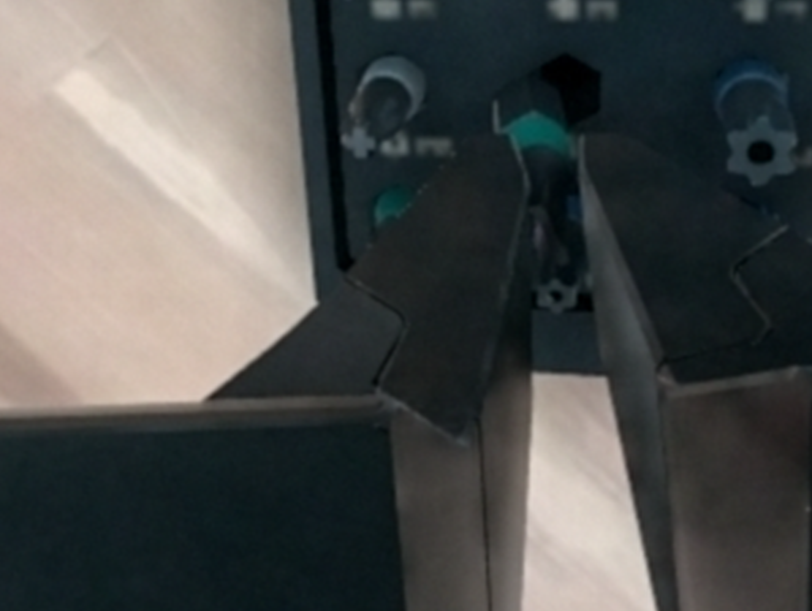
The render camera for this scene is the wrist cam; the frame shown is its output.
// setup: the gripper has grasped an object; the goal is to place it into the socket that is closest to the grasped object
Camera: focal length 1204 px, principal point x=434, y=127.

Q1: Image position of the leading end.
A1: x=525, y=104
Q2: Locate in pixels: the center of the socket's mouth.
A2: x=565, y=91
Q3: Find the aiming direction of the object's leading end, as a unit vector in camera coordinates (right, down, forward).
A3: [-0.01, -0.43, 0.90]
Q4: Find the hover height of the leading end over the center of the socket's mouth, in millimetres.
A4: 1
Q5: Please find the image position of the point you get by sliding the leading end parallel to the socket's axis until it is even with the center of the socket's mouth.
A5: x=527, y=100
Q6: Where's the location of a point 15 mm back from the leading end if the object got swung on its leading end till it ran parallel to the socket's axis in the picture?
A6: x=507, y=163
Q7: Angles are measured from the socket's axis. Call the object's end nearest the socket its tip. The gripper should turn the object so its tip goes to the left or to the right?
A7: So the tip goes to the right.
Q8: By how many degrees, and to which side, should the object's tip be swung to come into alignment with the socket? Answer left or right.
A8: 11 degrees, right
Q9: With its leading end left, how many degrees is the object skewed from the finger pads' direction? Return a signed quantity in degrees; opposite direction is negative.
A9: 1
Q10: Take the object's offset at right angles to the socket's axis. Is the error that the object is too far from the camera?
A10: Yes
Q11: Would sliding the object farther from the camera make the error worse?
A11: Yes
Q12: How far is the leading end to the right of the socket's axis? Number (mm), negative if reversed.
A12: -3
